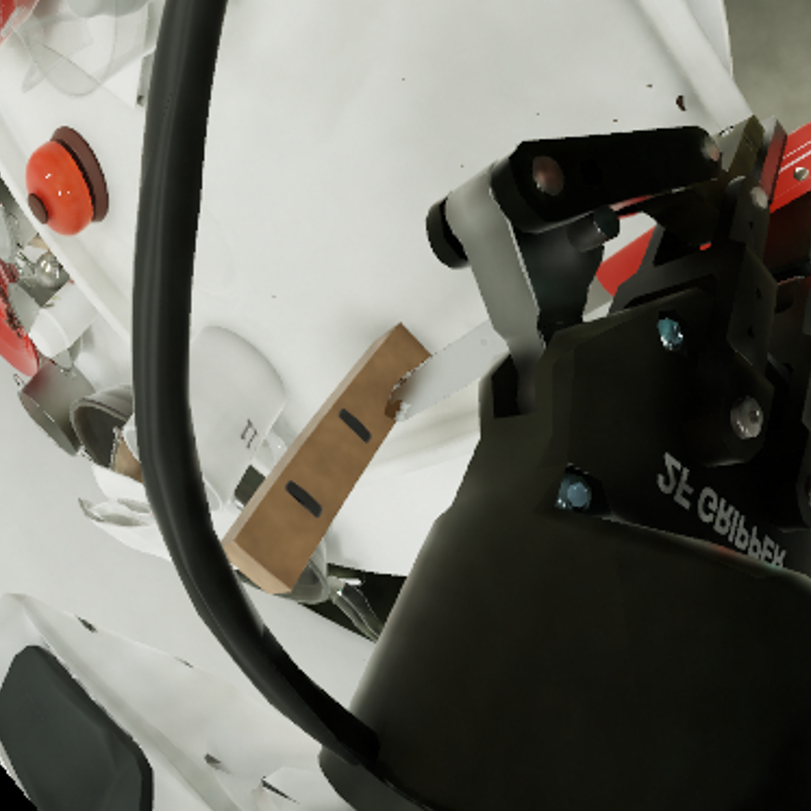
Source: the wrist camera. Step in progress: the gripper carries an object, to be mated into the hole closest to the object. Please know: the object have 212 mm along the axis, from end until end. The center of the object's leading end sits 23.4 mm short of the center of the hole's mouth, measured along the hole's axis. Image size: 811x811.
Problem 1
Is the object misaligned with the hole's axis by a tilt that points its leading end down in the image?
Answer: Yes
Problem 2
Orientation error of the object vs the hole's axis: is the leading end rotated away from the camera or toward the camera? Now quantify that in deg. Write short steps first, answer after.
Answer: Leading end at [386, 415]
50 mm back along its center line: [456, 370]
If it were straight, that would be at [452, 377]
The difference has a component of 7.0 px away from the camera
At about 1.85 px/mm, that's 7.0 / 1.85 = 3.8 mm
Its rear end leans asin(3.8 / 50) = 4° that way, so its leading end points toward the camera
Answer: 4 degrees toward
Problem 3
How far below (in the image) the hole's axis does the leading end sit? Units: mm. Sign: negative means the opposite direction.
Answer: 3.3
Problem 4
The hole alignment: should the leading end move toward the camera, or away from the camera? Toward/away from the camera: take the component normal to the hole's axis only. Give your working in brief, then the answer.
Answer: Leading end at [386, 415], hole at [355, 425]
Gap along the axis ≈ 23.4 mm
Pushed straight in, it lands at [362, 429]
Its miss has a component of 3.3 px away from the camera
Scale that way ≈ 1.73 px/mm
Offset = 3.3 / 1.73 = 1.9 mm
Answer: Toward
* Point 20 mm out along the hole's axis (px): [376, 412]
